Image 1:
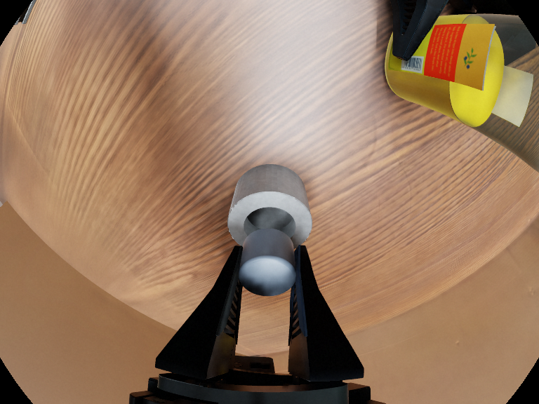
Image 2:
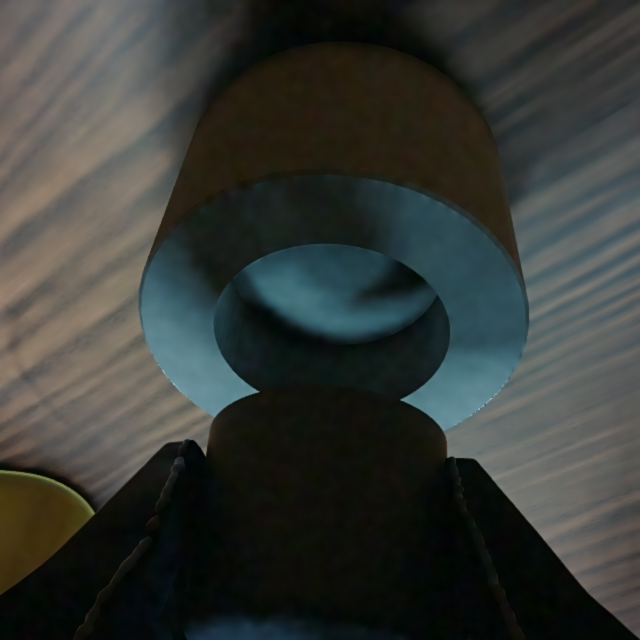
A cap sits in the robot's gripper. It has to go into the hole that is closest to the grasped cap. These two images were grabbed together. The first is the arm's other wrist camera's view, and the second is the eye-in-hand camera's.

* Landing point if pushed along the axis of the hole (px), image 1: (268, 227)
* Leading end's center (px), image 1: (268, 249)
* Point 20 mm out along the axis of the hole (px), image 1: (269, 249)
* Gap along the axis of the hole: 21 mm
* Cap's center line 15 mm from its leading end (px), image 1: (267, 265)
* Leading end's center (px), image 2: (327, 446)
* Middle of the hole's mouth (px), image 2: (330, 337)

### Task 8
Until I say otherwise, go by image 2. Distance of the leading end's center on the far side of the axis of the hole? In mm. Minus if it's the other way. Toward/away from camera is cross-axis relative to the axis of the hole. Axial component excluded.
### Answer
0
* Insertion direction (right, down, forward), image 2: [0.07, -0.69, 0.72]

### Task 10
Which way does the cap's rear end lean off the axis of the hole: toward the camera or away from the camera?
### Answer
Away

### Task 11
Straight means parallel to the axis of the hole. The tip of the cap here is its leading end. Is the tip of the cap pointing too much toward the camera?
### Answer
Yes
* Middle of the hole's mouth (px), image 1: (269, 227)

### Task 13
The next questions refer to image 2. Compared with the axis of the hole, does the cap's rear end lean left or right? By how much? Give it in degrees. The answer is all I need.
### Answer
1° right
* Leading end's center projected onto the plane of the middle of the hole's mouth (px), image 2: (335, 338)
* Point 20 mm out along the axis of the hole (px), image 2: (322, 440)

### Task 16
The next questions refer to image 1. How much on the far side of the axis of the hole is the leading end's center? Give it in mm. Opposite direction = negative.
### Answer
0

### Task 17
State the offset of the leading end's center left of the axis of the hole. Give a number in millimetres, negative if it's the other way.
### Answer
1
